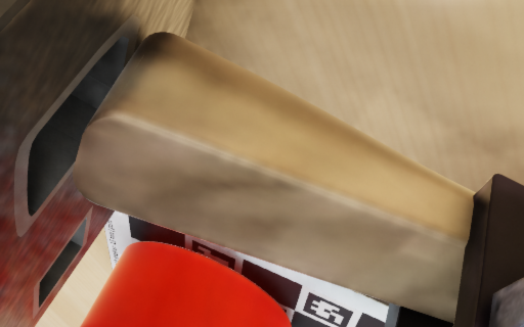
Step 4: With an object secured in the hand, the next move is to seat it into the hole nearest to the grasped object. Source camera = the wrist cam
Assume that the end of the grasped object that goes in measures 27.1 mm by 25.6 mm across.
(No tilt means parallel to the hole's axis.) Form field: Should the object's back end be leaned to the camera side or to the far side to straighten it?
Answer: The back end should be leaned 3° to the camera side.
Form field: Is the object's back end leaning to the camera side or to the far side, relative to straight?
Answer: The back end leans 3° to the far side.
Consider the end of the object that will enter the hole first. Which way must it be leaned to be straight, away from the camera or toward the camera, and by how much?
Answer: Away from the camera, 3°
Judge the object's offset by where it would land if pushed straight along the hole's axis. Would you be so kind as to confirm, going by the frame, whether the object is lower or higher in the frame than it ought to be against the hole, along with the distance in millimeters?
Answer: Higher, 5.8 mm
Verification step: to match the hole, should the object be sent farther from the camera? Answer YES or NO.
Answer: NO
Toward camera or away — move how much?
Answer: 4.5 mm toward the camera.
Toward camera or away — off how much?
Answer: 4.5 mm away from the camera.
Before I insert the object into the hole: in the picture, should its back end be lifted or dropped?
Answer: Dropped
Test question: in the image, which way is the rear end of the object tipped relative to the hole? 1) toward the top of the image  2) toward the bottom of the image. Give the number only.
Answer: 1
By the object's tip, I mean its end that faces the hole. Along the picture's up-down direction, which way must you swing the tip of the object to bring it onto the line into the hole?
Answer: Upward
